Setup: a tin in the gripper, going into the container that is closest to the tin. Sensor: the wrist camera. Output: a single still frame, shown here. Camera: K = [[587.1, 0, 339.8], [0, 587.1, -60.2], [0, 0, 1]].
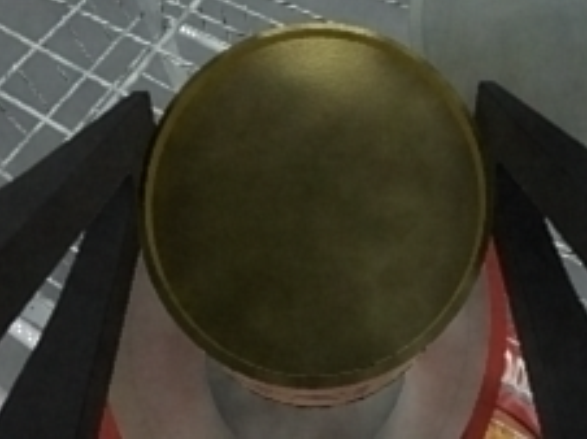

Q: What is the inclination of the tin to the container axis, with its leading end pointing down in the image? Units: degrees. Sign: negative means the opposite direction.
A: 0
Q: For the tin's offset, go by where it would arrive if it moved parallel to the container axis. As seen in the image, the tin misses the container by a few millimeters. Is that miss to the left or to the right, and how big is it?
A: To the right, 4.4 mm
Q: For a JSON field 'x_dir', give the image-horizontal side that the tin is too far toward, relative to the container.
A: right
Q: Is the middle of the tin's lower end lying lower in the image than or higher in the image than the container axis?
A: higher
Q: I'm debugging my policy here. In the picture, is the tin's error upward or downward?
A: Upward
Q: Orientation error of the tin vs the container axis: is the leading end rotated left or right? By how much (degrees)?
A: 1° left
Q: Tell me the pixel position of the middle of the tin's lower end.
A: (318, 235)
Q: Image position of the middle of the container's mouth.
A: (298, 278)
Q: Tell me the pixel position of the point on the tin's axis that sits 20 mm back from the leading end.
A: (317, 206)
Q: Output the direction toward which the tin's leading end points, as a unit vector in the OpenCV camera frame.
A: [-0.02, 0.67, 0.75]
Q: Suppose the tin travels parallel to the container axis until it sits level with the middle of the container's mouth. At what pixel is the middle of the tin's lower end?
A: (318, 243)
